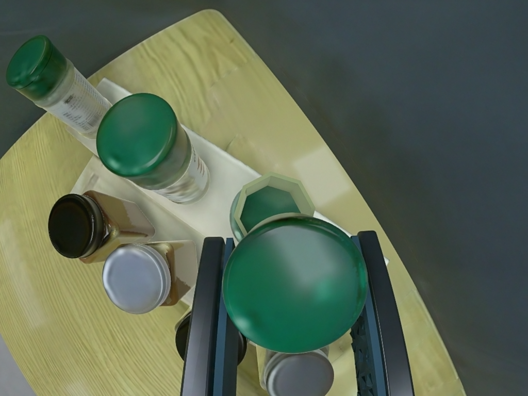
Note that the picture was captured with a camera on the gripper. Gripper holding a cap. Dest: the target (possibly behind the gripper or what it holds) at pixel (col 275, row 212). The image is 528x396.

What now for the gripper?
Swing the cap's rear end 5° to the right and 8° toward the top of the picture, pivoting on its leading end. Move the cap 4 mm to the left and 18 mm toward the top of the picture. Then guide it straight on.
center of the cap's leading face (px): (291, 267)
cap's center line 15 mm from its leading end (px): (294, 282)
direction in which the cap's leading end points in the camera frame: [0.04, 0.00, 1.00]

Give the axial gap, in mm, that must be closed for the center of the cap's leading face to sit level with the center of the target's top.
Can't tell exactly from nearly end-on: roughly 1 to 12 mm. A side view would help.
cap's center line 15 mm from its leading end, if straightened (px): (300, 274)
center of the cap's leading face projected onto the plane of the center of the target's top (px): (286, 264)
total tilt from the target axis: 10°
